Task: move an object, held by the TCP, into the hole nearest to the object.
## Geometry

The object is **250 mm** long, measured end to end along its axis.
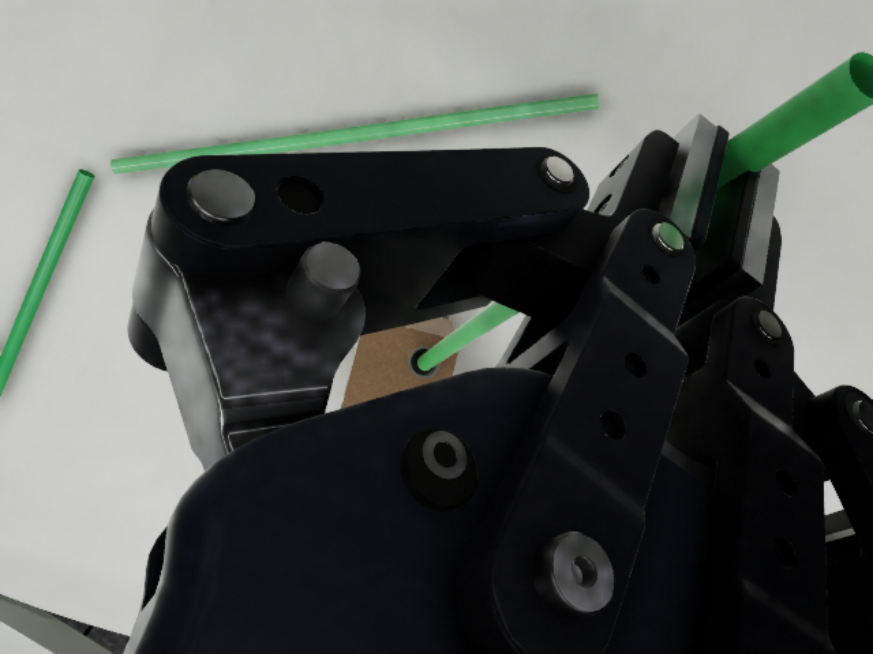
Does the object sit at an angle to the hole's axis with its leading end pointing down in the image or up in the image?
Down
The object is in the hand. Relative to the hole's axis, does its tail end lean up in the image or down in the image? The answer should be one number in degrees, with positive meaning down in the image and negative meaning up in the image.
-12
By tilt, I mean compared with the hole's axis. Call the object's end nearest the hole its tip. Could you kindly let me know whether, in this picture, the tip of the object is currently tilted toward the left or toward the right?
The tip is tilted toward the left.
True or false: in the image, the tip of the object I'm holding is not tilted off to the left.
False
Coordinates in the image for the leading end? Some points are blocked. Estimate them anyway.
(424, 363)
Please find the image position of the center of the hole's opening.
(424, 362)
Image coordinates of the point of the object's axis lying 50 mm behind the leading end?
(456, 342)
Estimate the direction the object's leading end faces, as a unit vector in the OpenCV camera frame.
[-0.28, 0.22, 0.93]
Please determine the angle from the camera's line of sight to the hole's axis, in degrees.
6°
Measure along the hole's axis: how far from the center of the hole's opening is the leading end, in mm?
Unclear from nearly end-on: roughly 0 to 17 mm. A side view would settle it.
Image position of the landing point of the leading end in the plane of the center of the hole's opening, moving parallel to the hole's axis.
(424, 362)
